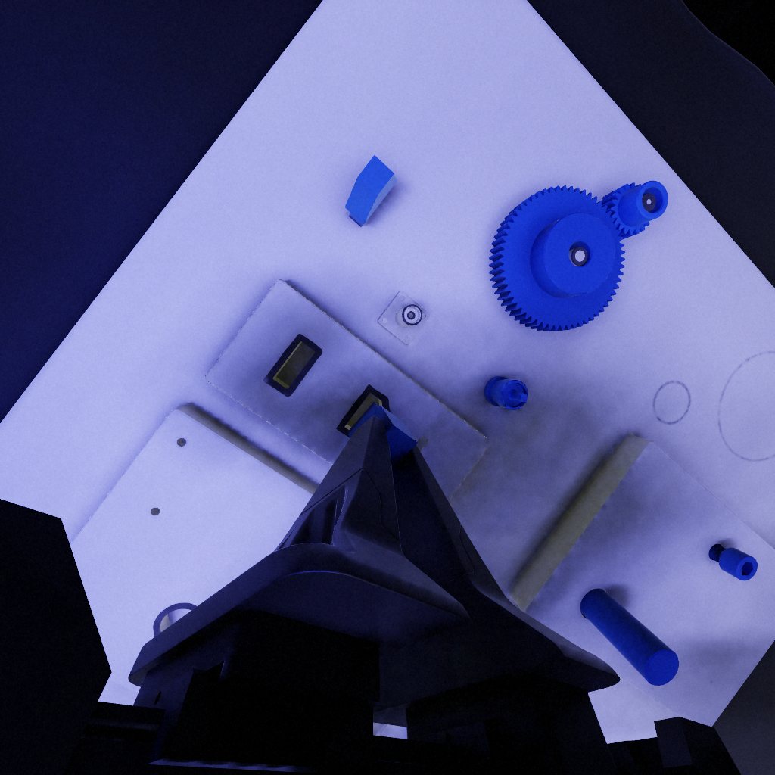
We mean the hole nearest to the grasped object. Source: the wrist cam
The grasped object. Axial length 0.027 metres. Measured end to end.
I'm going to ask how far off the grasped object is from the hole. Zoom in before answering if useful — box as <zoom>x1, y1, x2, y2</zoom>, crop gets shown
<zoom>310, 360, 410, 460</zoom>
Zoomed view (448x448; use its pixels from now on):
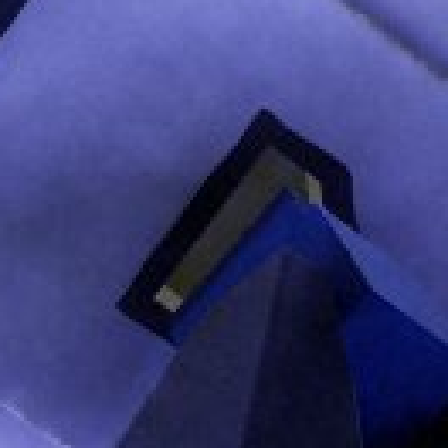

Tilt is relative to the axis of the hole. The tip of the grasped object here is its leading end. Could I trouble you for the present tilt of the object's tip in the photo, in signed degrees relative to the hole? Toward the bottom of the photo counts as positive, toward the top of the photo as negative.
-14°

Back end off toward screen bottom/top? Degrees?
Toward screen bottom, 14°

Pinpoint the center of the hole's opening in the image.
(252, 251)

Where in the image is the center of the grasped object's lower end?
(257, 276)

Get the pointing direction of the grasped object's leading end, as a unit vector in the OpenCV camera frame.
[-0.28, -0.35, 0.89]

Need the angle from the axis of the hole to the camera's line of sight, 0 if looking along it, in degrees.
13 degrees

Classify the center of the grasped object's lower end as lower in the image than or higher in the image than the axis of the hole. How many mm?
lower, 0.6 mm

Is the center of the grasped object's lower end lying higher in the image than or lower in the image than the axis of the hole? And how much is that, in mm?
lower, 0.6 mm

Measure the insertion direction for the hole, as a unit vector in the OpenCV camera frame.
[-0.17, -0.11, 0.98]

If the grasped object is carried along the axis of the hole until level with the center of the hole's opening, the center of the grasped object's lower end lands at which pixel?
(248, 258)

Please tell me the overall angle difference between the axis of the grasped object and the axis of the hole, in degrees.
16 degrees
